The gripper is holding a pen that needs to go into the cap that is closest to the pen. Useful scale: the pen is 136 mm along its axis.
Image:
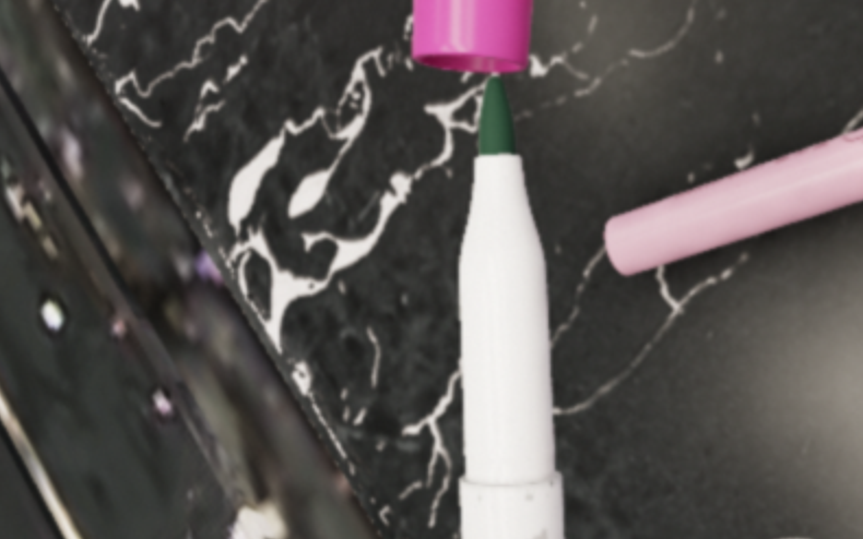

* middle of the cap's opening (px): (470,63)
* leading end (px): (494,76)
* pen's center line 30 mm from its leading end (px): (508,412)
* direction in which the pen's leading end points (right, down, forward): [-0.03, -0.97, -0.22]
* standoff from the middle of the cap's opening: 1.7 mm
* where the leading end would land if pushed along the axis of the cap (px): (495,56)
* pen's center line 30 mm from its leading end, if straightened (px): (477,411)

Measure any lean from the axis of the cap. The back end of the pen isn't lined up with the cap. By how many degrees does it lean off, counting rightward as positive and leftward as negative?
+6°

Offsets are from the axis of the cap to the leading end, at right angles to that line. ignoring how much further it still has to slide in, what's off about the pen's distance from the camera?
it's too close

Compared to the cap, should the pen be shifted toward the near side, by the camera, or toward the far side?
Toward the far side, 5.8 mm.
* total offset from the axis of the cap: 6.2 mm
